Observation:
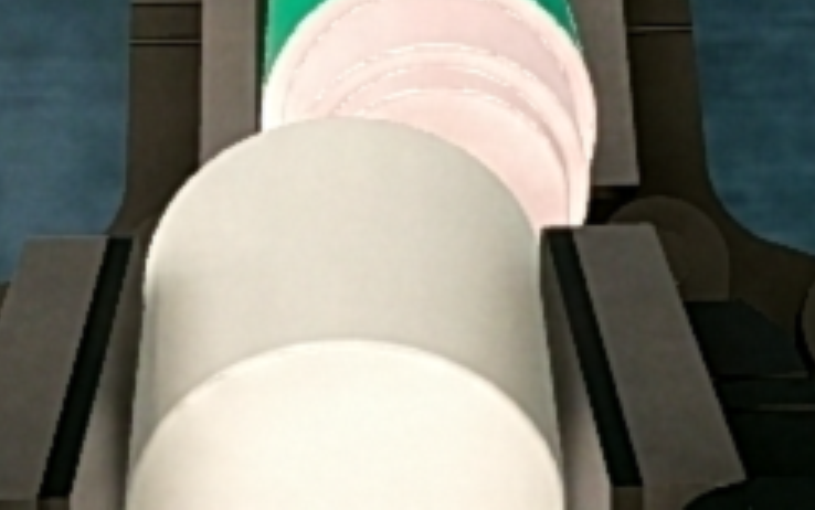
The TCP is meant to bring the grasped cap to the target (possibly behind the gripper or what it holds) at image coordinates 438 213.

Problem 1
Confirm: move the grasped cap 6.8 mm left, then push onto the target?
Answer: Not yet. That move goes the wrong way. Tilt the grasped cap's tail end 9 degrees to the near side, pivoting on its leading end. Move the grasped cap 6.8 mm right. Then guide it straight on.
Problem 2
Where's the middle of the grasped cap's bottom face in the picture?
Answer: [345, 287]
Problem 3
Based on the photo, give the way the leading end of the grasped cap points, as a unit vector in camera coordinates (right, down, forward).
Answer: [-0.01, -0.37, 0.93]
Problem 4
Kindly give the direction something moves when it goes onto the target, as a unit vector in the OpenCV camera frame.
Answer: [-0.02, -0.22, 0.98]
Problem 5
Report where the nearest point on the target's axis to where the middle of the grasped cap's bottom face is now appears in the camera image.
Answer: [448, 294]
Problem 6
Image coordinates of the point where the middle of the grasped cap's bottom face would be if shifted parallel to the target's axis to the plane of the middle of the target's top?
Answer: [342, 207]
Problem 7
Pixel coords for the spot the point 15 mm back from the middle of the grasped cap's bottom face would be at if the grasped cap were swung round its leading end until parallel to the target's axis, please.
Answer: [349, 398]
